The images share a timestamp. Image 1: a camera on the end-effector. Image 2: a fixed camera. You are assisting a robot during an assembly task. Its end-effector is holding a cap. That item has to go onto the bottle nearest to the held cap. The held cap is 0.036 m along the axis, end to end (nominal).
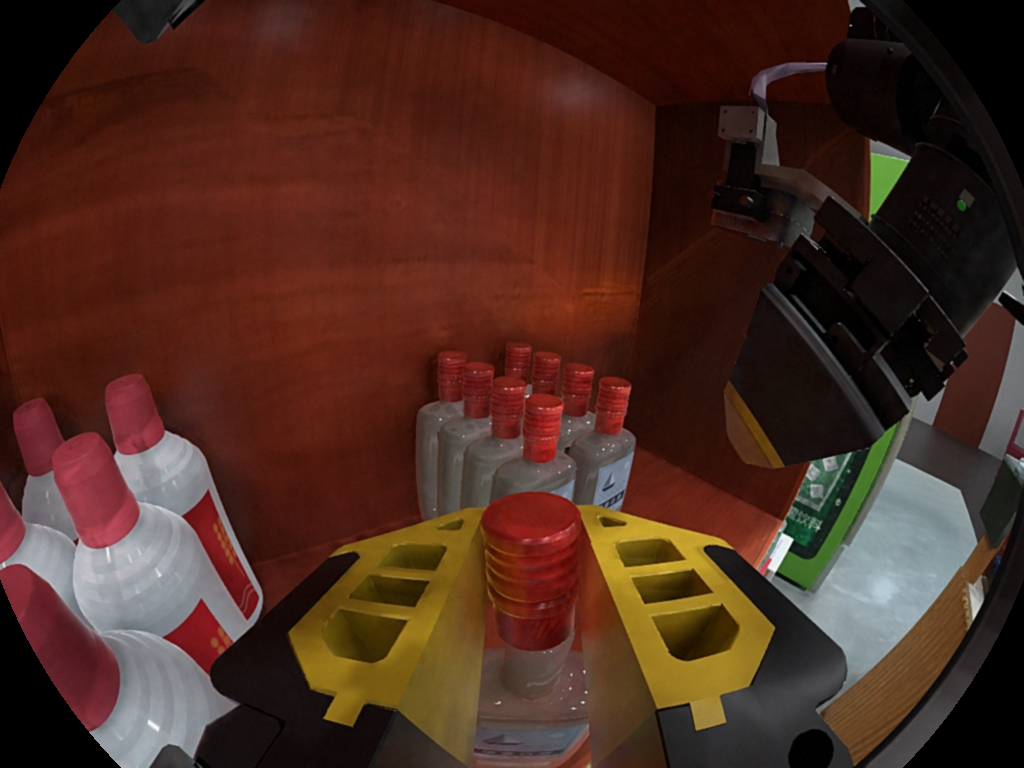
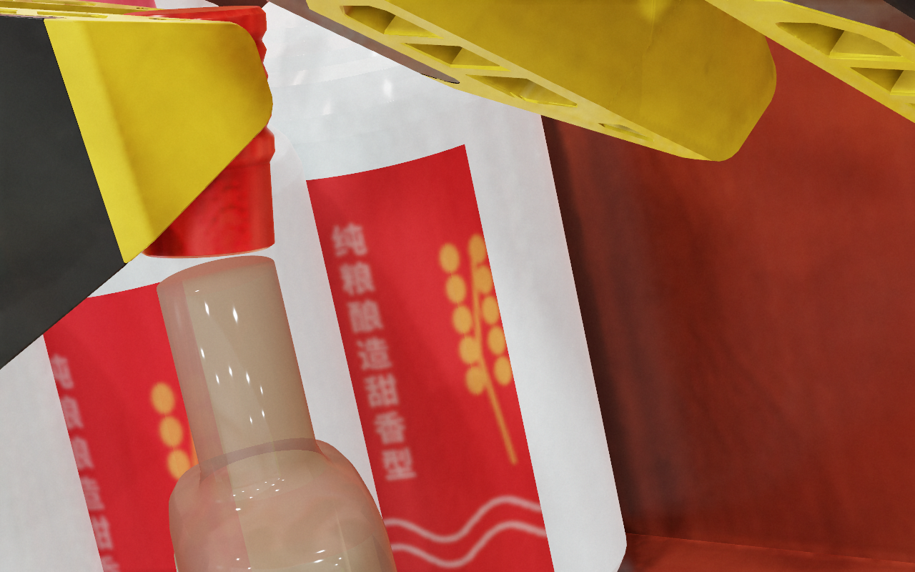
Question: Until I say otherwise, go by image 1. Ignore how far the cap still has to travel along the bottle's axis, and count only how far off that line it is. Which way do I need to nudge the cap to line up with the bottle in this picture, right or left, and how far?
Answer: Right, 2.2 mm
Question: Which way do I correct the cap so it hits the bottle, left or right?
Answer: right
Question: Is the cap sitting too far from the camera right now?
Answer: No
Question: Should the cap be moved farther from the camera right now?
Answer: Yes
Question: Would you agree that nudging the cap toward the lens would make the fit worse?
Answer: Yes
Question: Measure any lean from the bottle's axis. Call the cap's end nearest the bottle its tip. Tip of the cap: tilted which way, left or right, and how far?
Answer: 9° to the right
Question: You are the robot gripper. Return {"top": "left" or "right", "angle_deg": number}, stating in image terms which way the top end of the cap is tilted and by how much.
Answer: {"top": "left", "angle_deg": 9}
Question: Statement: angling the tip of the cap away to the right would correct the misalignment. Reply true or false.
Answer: false
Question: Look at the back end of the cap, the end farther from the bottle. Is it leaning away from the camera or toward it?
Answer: Away
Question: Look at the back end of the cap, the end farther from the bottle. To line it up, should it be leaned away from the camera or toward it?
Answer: Toward it
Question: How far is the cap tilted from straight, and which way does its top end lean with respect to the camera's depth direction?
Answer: 8 degrees, top end away from the camera
